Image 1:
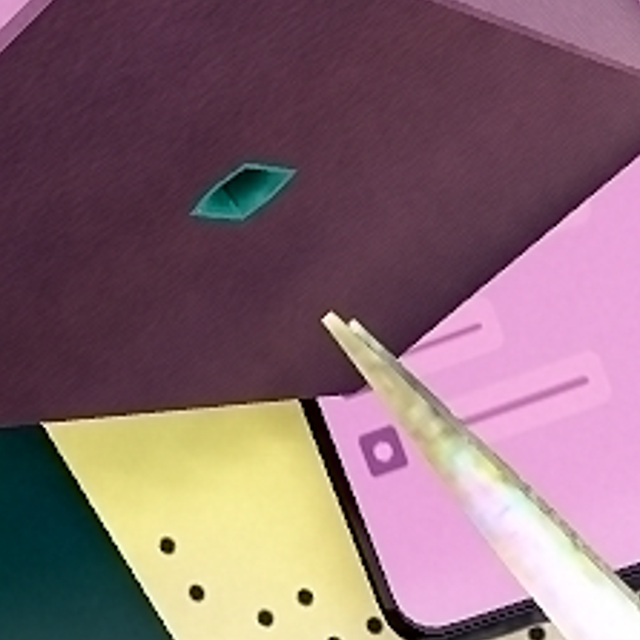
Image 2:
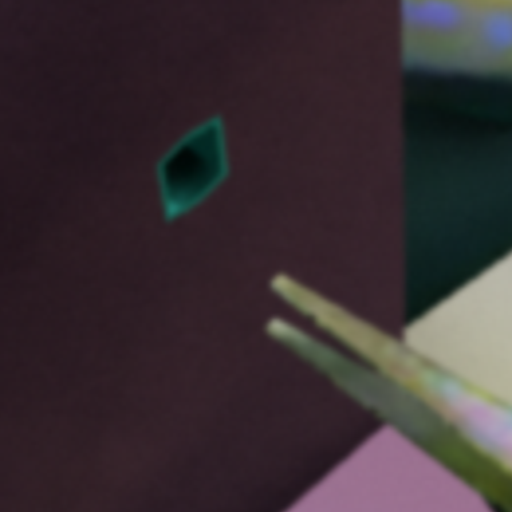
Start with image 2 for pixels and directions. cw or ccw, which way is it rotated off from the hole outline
cw

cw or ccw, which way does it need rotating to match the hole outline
ccw

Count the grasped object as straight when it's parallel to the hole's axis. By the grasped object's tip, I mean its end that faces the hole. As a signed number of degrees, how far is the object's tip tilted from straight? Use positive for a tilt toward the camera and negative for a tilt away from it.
+3°

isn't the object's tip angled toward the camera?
yes

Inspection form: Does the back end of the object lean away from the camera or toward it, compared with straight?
The back end leans 3° away from the camera.

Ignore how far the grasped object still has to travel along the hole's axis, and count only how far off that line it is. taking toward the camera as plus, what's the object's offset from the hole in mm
-3.9 mm

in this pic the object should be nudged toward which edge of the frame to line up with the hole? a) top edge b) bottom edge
a

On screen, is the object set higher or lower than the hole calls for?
lower

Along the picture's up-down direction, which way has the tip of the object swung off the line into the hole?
Downward

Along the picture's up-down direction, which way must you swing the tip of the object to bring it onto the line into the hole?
Upward

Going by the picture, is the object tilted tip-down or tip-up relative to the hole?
tip-down
